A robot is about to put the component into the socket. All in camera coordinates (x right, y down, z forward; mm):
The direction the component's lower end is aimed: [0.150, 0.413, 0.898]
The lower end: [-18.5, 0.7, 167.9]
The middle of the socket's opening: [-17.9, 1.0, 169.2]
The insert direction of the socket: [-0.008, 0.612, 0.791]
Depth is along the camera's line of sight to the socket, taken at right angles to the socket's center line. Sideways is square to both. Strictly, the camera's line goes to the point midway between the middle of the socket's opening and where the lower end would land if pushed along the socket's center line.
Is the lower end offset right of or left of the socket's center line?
Left
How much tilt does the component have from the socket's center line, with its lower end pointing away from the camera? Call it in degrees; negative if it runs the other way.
11
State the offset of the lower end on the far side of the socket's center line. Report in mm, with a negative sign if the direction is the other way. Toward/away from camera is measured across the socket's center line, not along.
0
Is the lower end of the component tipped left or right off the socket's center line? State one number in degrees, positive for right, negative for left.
11
